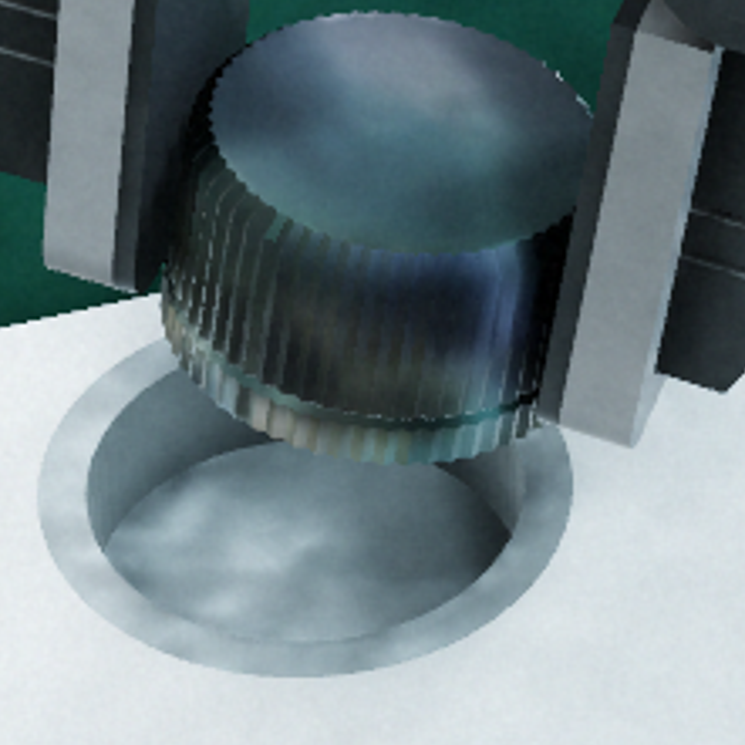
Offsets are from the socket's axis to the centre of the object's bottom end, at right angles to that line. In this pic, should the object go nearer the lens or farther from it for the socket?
Nearer
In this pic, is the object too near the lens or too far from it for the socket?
Too far
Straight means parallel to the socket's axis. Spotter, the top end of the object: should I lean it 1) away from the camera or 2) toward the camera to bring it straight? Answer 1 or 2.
2
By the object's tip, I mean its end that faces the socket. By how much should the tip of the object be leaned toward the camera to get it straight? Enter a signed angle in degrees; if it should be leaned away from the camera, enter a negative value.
-3°
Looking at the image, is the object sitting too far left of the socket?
No
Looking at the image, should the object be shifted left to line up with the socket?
Yes
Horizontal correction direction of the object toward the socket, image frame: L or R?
L
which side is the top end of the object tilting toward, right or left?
right
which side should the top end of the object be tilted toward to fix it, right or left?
left
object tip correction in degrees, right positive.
8
